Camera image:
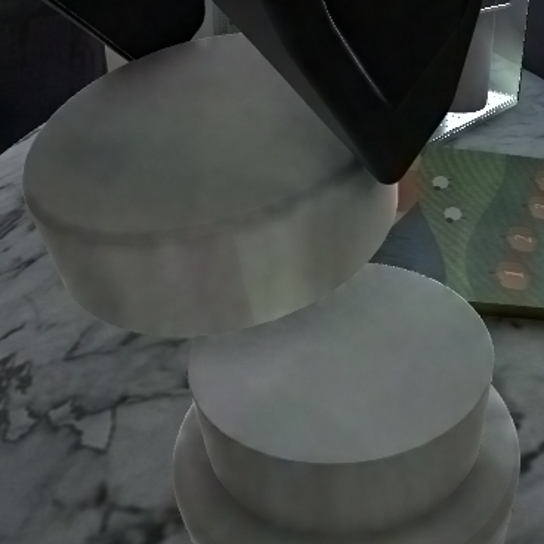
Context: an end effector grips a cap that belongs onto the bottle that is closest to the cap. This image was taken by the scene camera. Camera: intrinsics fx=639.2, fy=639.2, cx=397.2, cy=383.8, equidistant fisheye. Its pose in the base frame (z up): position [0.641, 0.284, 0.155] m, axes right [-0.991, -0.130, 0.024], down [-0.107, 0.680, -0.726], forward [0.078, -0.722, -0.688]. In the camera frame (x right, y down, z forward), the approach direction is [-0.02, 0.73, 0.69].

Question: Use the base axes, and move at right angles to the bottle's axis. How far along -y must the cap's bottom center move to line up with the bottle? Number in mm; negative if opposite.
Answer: -9.0

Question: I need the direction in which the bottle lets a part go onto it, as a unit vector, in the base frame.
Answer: [0.00, 0.00, -1.00]

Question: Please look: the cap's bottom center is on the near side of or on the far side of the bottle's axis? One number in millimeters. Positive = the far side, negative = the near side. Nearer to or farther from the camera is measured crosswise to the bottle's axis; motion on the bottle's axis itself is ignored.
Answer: 14.2

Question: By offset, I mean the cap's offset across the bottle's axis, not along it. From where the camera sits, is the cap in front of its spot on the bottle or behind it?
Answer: behind

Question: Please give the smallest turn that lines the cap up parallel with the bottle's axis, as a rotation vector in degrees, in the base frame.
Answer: [12, 0, 0]

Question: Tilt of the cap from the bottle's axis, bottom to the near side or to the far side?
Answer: Far side

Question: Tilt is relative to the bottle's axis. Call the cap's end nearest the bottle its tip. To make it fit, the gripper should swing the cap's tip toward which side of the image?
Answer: Left

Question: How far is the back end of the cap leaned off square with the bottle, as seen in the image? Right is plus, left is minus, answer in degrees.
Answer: -3.4°
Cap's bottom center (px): (223, 205)
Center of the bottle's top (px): (340, 344)
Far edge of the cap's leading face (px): (223, 117)
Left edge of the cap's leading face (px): (61, 237)
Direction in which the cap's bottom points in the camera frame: [-0.01, 0.57, 0.82]
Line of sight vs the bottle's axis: 50.2°
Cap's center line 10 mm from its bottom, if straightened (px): (214, 135)
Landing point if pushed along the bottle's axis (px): (236, 293)
